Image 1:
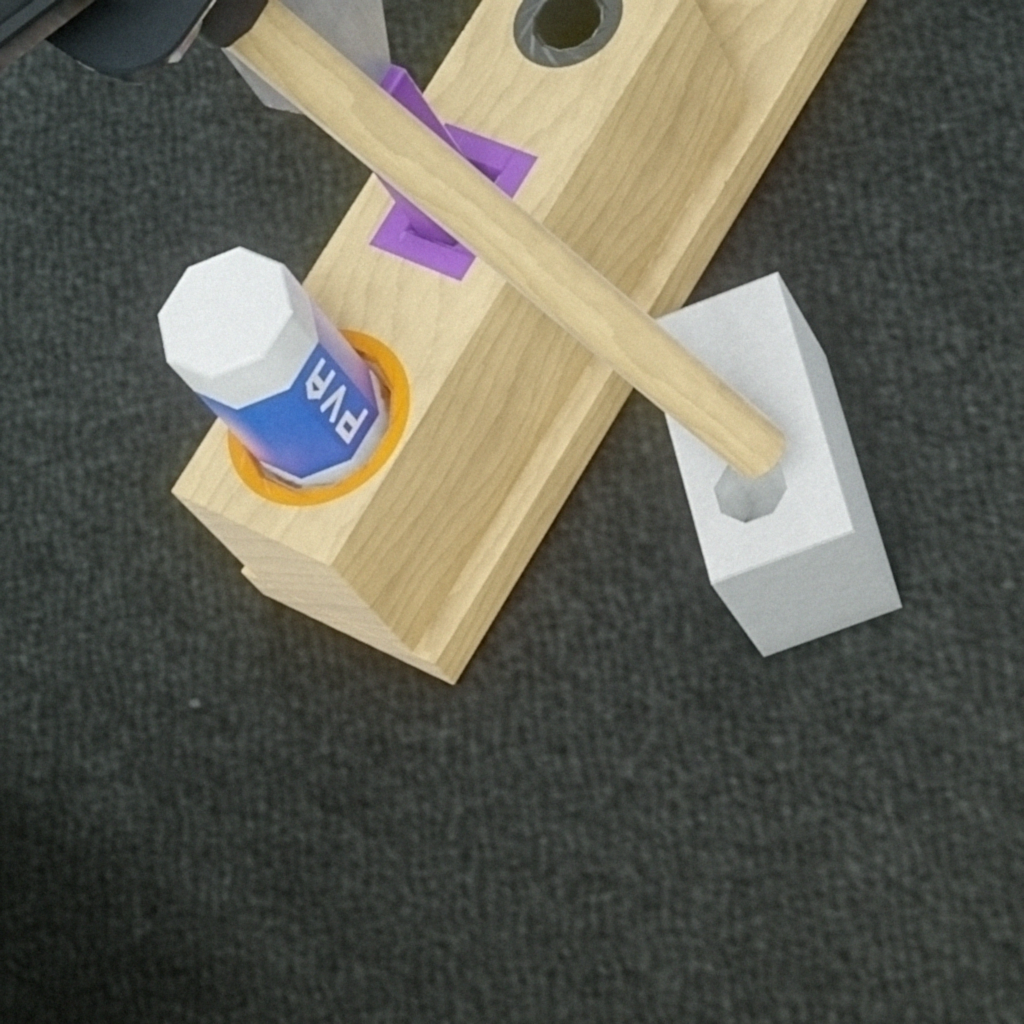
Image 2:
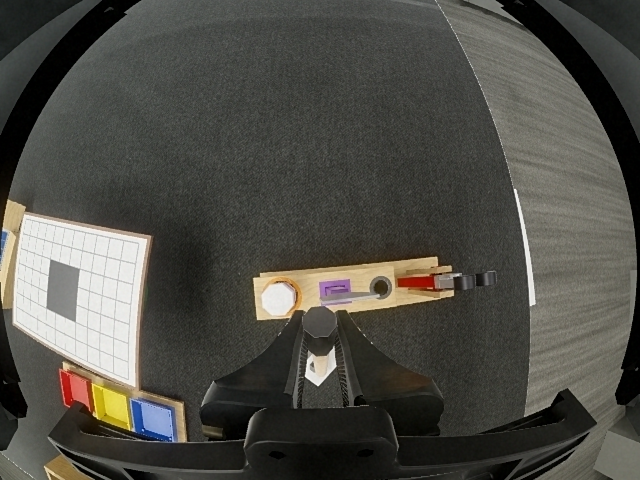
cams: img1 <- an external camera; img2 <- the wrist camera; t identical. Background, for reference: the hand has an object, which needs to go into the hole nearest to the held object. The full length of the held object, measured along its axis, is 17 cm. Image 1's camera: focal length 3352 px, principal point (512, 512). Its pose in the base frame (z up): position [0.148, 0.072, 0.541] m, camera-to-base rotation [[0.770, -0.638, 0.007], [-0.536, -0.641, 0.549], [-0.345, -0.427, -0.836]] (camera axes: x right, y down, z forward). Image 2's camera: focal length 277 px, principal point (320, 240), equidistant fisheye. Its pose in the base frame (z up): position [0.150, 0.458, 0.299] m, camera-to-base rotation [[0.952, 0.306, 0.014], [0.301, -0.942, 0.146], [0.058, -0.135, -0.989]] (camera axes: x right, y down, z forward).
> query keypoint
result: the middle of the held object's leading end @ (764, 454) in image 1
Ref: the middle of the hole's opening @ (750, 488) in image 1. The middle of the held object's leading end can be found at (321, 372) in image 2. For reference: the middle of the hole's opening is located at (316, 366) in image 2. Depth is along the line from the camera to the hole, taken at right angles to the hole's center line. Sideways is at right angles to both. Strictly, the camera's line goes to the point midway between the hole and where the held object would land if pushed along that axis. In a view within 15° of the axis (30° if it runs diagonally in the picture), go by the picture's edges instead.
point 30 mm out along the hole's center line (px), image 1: (699, 411)
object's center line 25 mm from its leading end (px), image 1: (672, 377)
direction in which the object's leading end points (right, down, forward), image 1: [0.67, 0.52, 0.53]
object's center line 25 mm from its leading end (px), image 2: (321, 368)
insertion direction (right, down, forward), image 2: [-0.06, 0.13, 0.99]
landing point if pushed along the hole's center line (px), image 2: (320, 369)
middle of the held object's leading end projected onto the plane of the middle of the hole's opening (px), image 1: (777, 474)
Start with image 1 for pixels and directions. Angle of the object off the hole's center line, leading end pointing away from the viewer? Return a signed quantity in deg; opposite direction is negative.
-23
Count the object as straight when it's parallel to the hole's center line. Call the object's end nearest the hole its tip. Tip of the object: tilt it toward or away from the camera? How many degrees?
Away, 23°
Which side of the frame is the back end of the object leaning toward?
Left
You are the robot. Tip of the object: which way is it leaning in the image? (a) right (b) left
a
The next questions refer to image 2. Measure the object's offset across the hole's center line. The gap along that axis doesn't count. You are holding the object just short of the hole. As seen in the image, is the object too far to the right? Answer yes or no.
Yes
